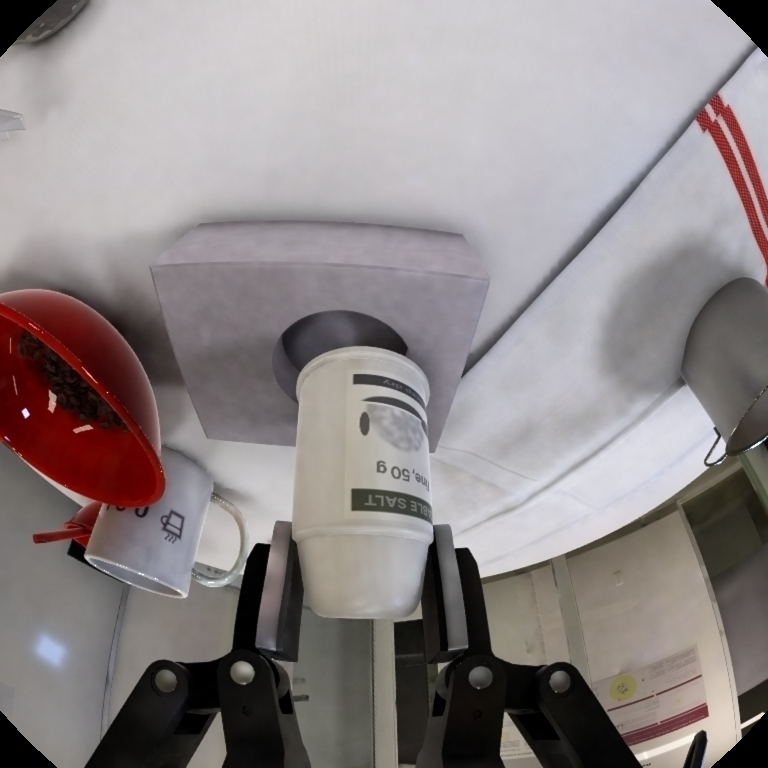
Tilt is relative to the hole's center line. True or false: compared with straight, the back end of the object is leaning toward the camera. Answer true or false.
false
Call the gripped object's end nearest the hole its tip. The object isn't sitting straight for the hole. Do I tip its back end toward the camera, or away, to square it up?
Toward
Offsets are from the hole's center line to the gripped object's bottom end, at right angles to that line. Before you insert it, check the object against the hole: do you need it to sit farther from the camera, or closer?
Closer
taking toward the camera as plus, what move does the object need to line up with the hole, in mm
+4 mm
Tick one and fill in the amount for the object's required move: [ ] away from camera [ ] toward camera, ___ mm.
Toward camera, 4 mm
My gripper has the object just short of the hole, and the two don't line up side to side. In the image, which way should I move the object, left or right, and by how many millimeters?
Left, 8 mm
